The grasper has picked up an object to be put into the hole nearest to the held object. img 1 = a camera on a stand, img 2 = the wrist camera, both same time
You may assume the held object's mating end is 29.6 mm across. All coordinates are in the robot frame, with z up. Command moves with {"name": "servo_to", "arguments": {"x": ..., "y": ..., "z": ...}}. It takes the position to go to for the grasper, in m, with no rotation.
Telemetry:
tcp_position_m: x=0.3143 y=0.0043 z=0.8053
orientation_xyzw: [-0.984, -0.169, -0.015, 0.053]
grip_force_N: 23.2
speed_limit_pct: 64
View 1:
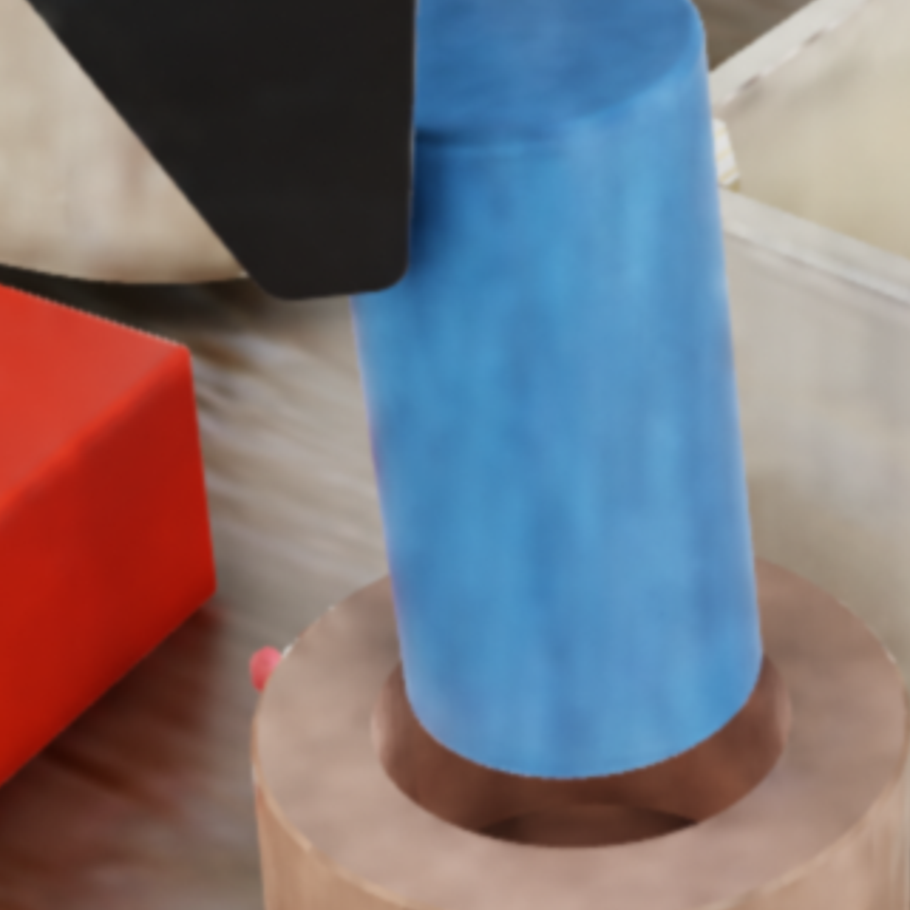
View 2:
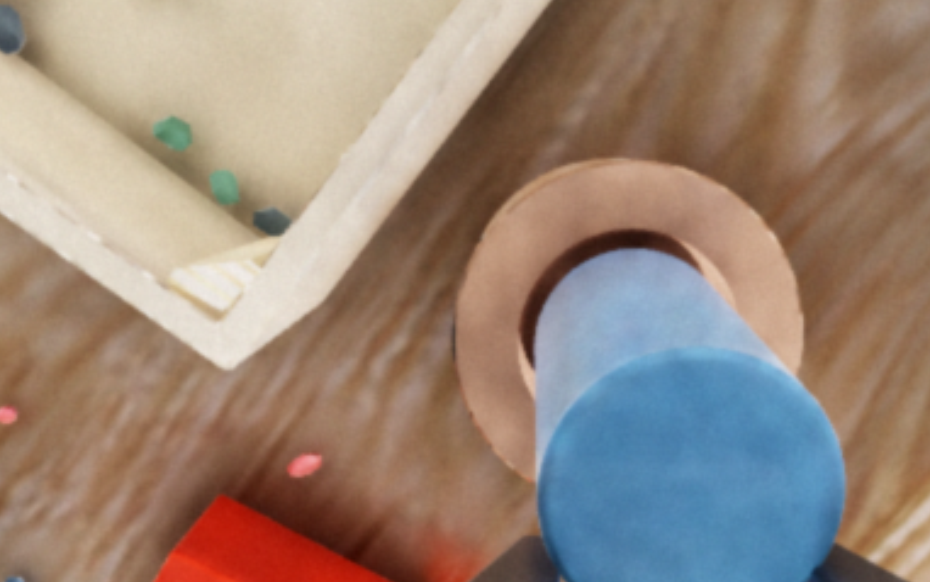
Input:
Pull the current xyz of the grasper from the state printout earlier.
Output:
x=0.3143 y=0.0043 z=0.8053
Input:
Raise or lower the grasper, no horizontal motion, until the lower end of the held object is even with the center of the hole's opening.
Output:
{"name": "servo_to", "arguments": {"x": 0.3143, "y": 0.0043, "z": 0.8009}}
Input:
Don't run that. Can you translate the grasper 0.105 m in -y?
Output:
{"name": "servo_to", "arguments": {"x": 0.3143, "y": -0.1007, "z": 0.8053}}
